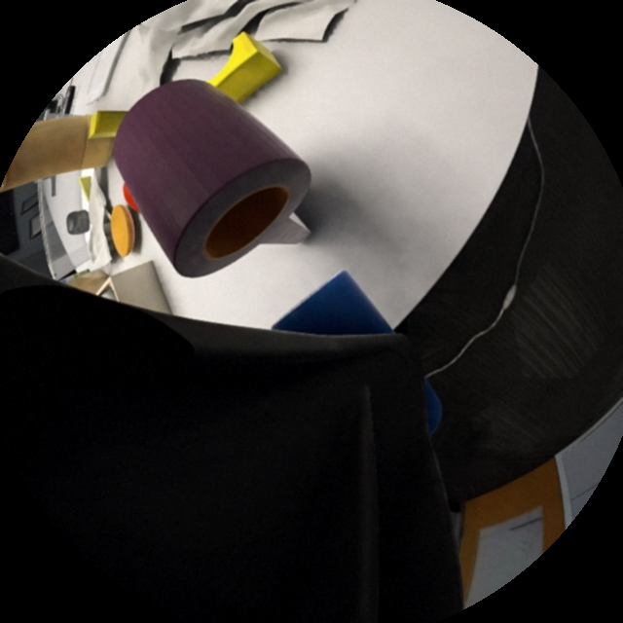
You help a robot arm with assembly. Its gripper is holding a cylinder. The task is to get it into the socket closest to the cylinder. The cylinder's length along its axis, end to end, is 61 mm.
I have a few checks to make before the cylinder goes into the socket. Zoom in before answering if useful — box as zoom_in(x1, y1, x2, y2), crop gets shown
zoom_in(160, 140, 390, 370)
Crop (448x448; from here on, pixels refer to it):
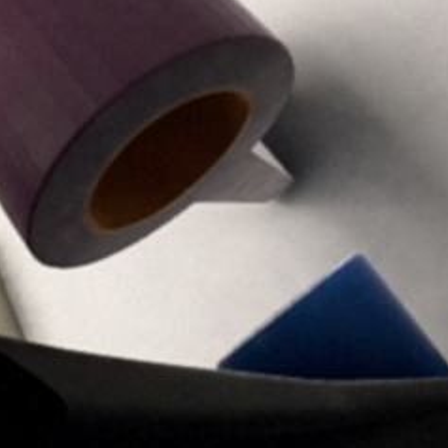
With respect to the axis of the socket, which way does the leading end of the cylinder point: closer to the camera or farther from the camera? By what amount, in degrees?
Closer, 1°
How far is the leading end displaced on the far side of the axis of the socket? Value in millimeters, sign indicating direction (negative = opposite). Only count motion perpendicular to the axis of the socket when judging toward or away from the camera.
3
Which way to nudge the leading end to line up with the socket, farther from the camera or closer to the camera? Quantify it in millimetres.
Closer, 3 mm
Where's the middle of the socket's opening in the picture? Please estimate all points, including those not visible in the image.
(171, 165)
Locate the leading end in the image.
(284, 306)
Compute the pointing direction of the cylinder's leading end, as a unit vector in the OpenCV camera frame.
[-0.63, -0.77, -0.09]
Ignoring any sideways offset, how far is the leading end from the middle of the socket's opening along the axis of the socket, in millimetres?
29 mm
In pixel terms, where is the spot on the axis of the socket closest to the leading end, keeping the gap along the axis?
(285, 305)
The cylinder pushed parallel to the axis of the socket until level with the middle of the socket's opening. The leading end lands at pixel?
(174, 171)
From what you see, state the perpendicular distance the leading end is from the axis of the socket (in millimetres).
3 mm
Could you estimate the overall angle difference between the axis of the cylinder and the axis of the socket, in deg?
1°
